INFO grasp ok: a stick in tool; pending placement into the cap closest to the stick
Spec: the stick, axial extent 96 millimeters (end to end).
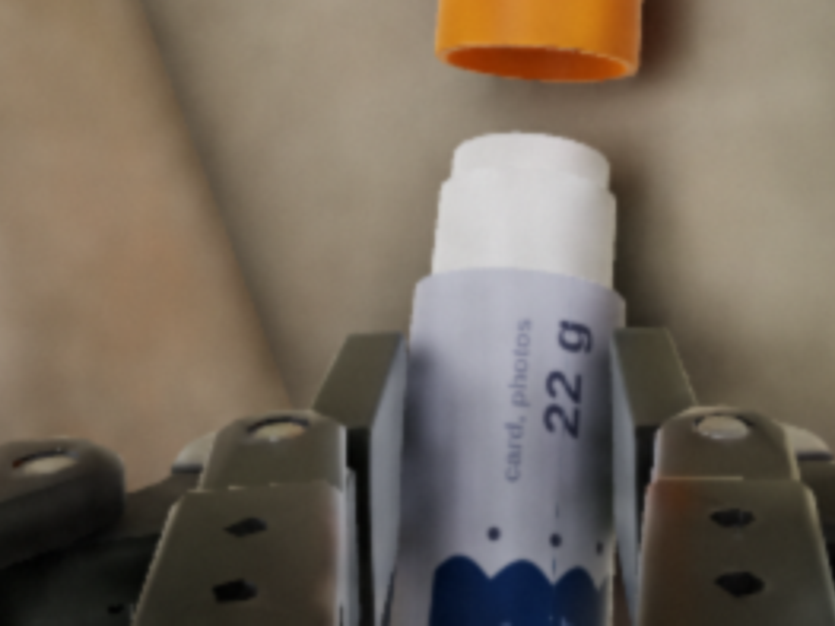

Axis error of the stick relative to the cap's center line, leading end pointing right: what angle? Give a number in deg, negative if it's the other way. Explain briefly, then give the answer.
Leading end at x=531, y=162
50 mm back along its center line: x=498, y=567
If it were straight, that would be at x=504, y=561
The difference has a component of 5.5 px left
At about 8.29 px/mm, that's 5.5 / 8.29 = 0.7 mm
Its back end leans asin(0.7 / 50) = 1° that way, so its leading end points right
Answer: 1

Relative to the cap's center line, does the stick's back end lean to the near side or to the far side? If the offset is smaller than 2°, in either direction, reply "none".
near side

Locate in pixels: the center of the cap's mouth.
x=536, y=64

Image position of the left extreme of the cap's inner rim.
x=444, y=58

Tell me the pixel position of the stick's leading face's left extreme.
x=454, y=156

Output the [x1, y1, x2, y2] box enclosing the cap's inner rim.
[445, 46, 626, 80]

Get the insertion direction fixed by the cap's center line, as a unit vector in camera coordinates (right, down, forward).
[0.07, -0.98, 0.21]

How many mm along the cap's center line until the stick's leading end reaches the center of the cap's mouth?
12.4 mm

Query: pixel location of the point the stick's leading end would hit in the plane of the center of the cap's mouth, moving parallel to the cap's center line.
x=537, y=71
